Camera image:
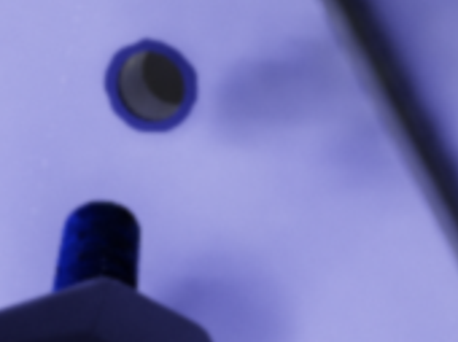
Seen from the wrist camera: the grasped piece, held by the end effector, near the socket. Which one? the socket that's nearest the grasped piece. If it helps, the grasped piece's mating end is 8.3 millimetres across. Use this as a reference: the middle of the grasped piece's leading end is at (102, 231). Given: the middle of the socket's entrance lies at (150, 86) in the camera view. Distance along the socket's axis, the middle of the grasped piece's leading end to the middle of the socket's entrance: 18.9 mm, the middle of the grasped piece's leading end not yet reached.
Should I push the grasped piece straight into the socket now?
Not yet. Tilt the grasped piece's tail end 17° to the left and 14° toward the top of the picture, pivoting on its leading end. Shift the grasped piece 1.2 mm to the left and 11.6 mm toward the top of the picture. Then guide it straight in.

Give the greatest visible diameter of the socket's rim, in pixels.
72

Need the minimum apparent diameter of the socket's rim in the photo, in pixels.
65

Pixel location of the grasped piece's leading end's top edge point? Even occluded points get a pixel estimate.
(101, 197)

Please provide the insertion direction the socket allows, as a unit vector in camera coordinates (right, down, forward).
[0.32, -0.15, 0.93]

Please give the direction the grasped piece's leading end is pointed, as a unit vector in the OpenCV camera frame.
[0.03, -0.38, 0.92]

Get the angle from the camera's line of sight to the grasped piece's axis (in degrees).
35

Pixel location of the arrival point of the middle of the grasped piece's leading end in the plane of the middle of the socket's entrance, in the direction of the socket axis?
(159, 178)

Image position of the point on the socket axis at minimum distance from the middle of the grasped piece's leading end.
(90, 124)
